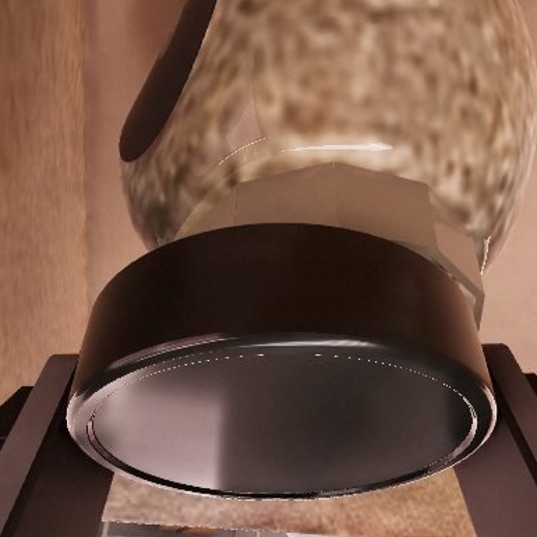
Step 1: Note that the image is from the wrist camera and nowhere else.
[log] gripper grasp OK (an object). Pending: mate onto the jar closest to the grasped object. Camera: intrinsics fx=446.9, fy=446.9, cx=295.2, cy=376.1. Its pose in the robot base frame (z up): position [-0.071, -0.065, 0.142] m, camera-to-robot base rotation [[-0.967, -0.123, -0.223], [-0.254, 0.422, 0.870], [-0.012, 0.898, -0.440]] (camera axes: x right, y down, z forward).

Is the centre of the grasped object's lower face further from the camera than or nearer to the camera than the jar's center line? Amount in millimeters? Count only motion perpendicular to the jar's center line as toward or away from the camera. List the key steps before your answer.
Leading end at (283, 363), jar at (325, 340)
Gap along the axis ≈ 7.0 mm
Pushed straight on, it lands at (284, 331)
Its miss has a component of 9.6 px nearer to the camera
Scale that way ≈ 2.72 px/mm
Offset = 9.6 / 2.72 = 3.5 mm
=> nearer, 3.5 mm
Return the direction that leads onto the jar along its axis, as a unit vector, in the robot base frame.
[0.00, 0.00, -1.00]
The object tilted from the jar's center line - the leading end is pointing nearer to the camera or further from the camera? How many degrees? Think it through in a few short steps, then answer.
If it were straight, the object would be seen about 62° from end-on
It's seen about 59° from end-on
Its tail end leans 62 - 59 = 3° nearer to the camera, so its leading end points further from the camera
=> further, 3°
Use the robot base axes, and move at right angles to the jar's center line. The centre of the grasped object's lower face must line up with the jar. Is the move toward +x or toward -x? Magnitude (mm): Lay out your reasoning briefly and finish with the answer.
Move to the right ≈ 7.8 mm, along [-0.96, -0.27, 0.00]
Move further from the camera ≈ 3.5 mm, along [-0.27, 0.96, 0.00]
x: 7.8 × -0.96 + 3.5 × -0.27 = -8.4 mm
=> -x, 8.4 mm
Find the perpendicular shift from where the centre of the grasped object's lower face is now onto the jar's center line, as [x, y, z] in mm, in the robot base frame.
[-8.5, 1.3, 0.0]
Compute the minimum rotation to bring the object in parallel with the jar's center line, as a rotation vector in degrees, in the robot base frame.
[-4, 1, 0]
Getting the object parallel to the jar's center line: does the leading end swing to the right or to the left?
right
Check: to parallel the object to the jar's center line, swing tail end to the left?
yes
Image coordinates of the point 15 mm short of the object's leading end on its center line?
(284, 441)
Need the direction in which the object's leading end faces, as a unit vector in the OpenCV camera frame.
[-0.02, -0.87, 0.49]
